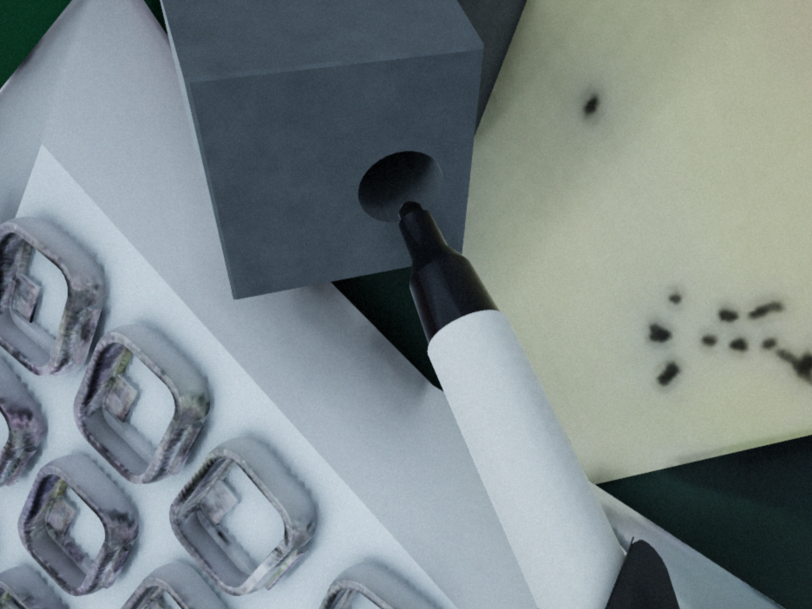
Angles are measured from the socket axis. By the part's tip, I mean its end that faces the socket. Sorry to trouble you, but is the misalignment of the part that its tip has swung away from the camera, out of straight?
No
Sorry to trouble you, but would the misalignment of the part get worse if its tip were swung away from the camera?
No
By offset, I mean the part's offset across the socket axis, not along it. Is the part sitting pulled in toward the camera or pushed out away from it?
Pulled in toward the camera, 3.6 mm.
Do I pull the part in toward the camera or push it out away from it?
Push it out away from the camera, 3.6 mm.
